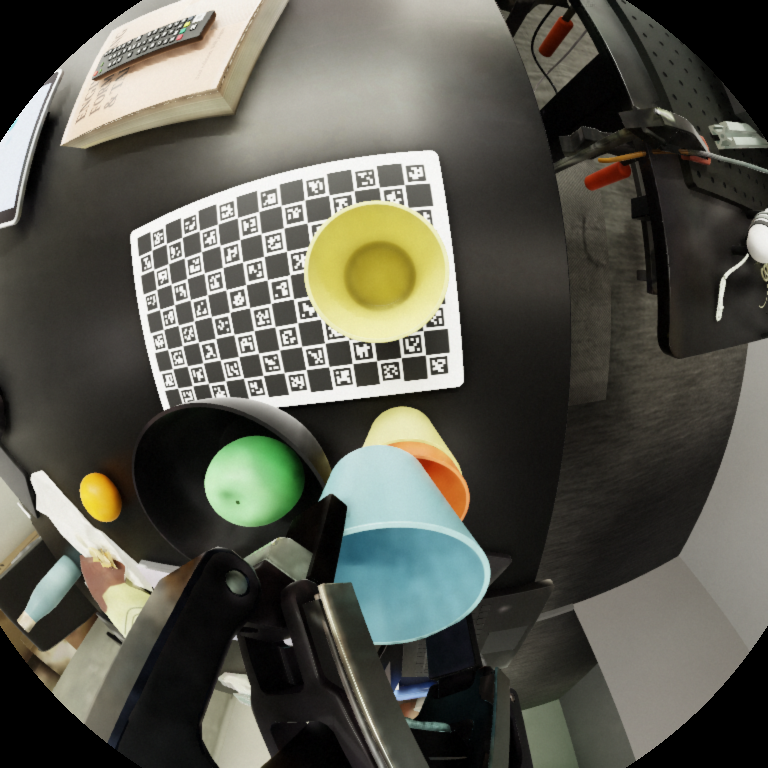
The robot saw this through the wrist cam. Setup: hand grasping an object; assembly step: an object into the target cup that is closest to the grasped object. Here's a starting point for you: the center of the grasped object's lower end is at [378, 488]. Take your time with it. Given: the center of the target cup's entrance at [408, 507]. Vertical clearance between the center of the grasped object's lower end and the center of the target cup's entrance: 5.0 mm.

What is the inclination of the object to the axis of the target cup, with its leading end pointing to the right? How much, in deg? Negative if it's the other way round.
-5
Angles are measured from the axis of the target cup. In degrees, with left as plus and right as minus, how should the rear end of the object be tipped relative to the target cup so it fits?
+5°
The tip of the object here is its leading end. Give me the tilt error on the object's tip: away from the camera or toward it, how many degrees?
Away from the camera, 4°
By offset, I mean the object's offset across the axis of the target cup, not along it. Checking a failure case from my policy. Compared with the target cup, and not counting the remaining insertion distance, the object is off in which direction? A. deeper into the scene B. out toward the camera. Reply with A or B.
B
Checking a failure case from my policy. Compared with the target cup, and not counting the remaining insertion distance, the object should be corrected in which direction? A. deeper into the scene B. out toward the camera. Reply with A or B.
A
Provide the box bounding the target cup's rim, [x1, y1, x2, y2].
[351, 459, 465, 545]
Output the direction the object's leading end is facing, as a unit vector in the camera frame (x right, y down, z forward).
[-0.07, -0.24, 0.97]
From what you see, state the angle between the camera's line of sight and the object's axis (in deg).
33°
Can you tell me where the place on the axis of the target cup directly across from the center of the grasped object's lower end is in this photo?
[409, 512]
